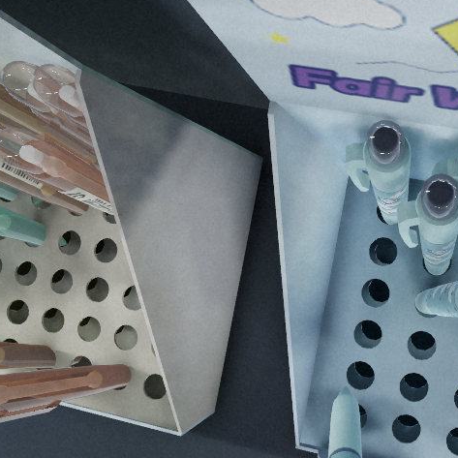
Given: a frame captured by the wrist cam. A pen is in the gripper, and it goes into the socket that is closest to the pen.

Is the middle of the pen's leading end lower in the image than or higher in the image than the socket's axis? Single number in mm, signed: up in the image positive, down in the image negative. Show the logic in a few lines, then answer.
Leading end at [345, 389], socket at [360, 375]
Gap along the axis ≈ 10.9 mm
Pushed straight in, it lands at [350, 382]
Its miss has a component of 7.4 px down in the image
Scale that way ≈ 2.46 px/mm
Offset = 7.4 / 2.46 = 3.0 mm
So: -3.0
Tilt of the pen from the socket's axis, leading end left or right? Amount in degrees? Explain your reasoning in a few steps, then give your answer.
Leading end at [345, 389]
30 mm back along its center line: [345, 428]
If it were straight, that would be at [329, 410]
The difference has a component of 15.3 px right
At about 2.92 px/mm, that's 15.3 / 2.92 = 5.2 mm
Its back end leans asin(5.2 / 30) = 10° that way, so its leading end points left
So: Left, 10°
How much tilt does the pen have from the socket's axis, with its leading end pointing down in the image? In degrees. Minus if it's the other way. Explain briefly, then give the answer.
Leading end at [345, 389]
30 mm back along its center line: [345, 428]
If it were straight, that would be at [329, 410]
The difference has a component of 18.4 px down in the image
At about 2.99 px/mm, that's 18.4 / 2.99 = 6.2 mm
Its back end leans asin(6.2 / 30) = 12° that way, so its leading end points up in the image
So: -12
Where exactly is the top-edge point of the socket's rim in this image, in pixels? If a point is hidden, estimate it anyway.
[360, 361]
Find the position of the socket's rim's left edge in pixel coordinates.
[346, 375]
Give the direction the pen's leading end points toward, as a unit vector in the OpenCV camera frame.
[-0.02, -0.19, 0.98]
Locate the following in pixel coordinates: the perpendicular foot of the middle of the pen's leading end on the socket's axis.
[355, 381]
